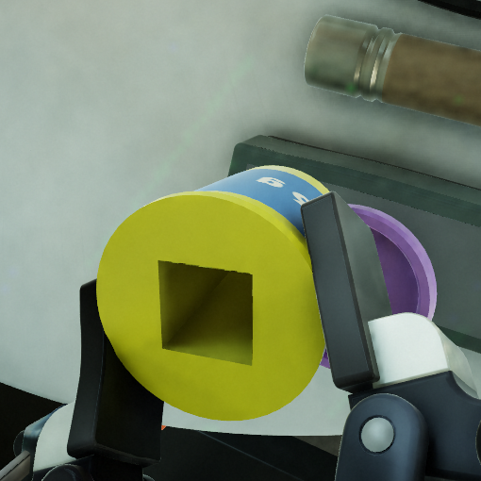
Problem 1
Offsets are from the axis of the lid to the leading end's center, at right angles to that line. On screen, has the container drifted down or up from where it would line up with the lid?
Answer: Up
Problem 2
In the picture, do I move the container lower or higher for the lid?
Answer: Move it lower in the picture.
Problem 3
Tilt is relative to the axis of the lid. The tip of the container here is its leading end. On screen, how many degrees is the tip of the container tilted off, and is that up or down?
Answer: 4.6°, up
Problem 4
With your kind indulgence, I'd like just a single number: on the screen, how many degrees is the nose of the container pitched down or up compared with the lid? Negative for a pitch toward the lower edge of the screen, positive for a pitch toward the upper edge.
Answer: +4.6°
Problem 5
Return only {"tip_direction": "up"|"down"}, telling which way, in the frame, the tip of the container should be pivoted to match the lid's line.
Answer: {"tip_direction": "down"}
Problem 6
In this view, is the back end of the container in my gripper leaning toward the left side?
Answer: No
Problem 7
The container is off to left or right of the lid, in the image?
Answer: Left
